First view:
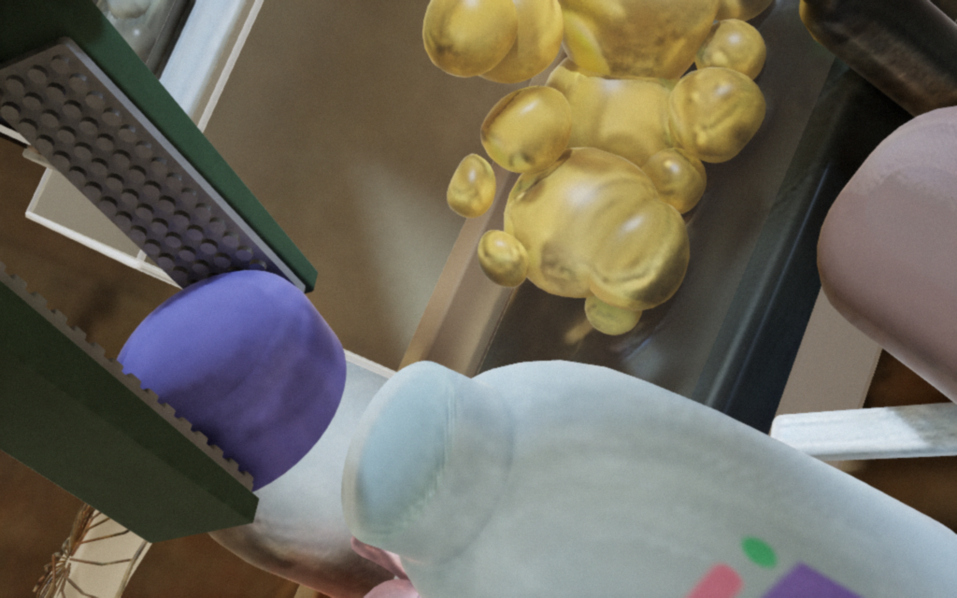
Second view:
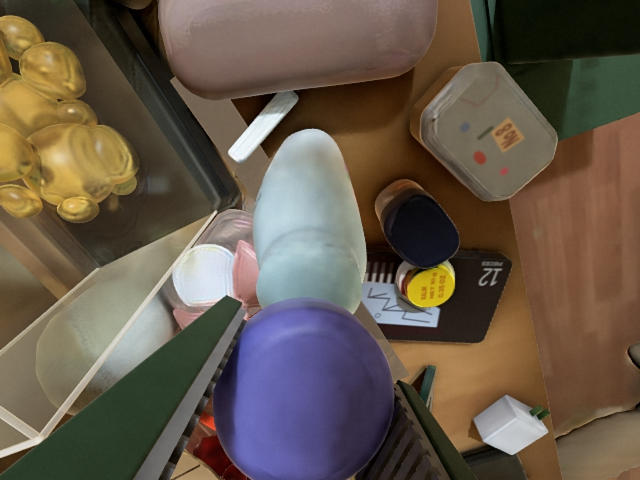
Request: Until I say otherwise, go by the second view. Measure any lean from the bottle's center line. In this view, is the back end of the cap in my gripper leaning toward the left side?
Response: No

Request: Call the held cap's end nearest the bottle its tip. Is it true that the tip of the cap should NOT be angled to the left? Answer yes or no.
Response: yes

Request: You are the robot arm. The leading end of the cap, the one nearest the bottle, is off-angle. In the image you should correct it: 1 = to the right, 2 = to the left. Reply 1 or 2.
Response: 1

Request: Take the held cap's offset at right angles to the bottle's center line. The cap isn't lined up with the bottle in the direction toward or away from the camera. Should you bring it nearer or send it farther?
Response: Nearer

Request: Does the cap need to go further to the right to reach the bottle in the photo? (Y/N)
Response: Y

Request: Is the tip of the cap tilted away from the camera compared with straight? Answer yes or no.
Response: yes

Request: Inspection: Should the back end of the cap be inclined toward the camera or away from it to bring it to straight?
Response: The back end should be inclined 27° away from the camera.

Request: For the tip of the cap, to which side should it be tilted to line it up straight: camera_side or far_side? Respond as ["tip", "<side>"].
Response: ["tip", "camera_side"]
